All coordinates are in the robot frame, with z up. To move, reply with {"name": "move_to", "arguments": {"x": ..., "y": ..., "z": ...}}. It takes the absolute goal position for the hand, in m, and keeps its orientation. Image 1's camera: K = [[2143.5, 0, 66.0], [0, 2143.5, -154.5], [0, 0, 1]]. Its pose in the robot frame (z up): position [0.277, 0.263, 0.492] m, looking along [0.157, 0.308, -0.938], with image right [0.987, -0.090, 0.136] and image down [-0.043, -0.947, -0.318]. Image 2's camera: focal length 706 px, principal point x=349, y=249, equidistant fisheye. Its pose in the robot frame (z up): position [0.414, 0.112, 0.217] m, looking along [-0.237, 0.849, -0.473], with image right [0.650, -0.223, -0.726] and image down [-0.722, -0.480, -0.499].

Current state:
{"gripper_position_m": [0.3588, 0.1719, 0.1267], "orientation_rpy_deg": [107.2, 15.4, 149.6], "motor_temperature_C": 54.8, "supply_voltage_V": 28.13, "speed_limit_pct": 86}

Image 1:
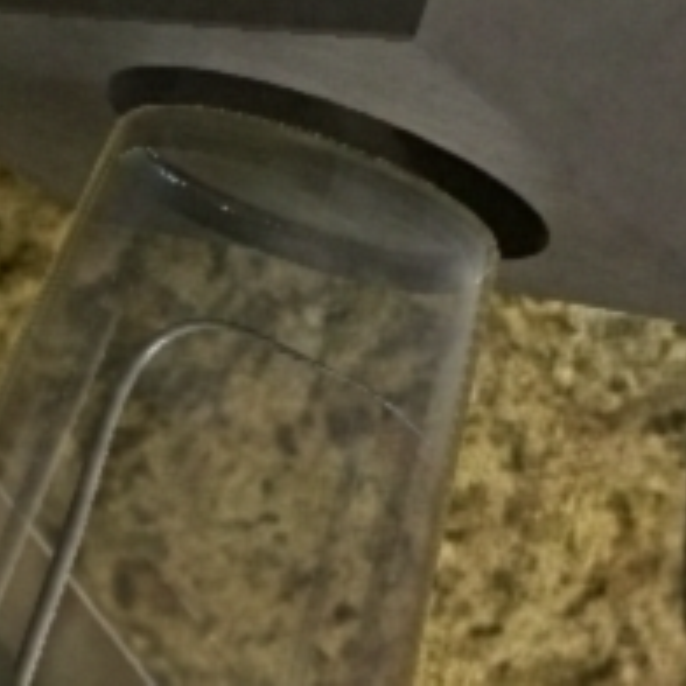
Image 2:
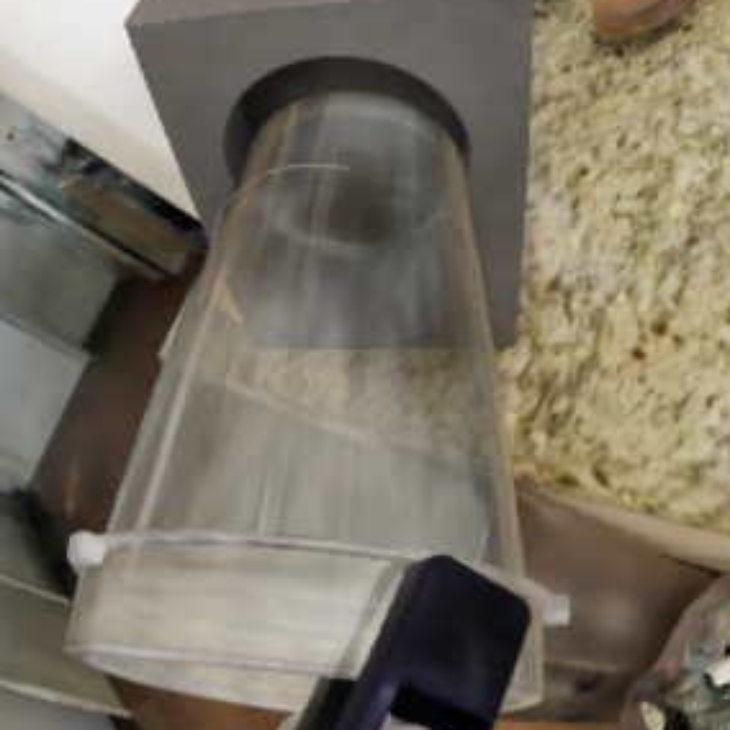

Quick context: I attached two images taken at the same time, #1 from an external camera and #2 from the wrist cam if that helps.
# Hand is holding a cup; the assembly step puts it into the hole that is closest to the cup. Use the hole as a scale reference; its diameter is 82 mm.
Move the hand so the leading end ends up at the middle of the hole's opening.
{"name": "move_to", "arguments": {"x": 0.3604, "y": 0.1735, "z": 0.1317}}
